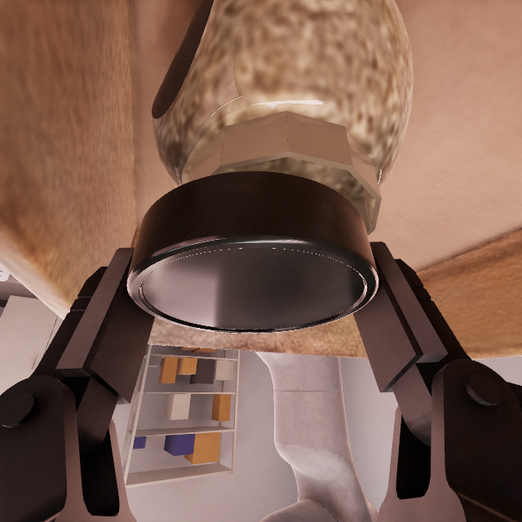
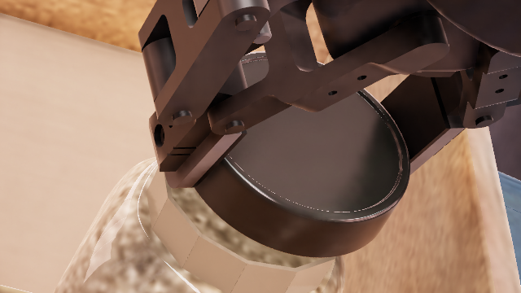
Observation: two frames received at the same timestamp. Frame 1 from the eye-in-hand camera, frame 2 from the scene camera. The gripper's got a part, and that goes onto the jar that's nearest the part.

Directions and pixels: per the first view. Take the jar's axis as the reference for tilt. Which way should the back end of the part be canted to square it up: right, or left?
It should be canted left.
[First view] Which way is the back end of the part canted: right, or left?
It's canted right.
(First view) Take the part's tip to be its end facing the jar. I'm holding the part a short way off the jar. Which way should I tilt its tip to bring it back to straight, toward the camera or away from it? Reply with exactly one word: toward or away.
toward
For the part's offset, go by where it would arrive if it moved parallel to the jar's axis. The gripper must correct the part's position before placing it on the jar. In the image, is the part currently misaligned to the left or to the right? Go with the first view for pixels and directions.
To the left
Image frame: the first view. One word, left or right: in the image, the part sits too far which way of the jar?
left
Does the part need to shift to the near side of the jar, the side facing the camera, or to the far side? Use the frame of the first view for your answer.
near
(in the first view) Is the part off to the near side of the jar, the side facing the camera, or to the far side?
far
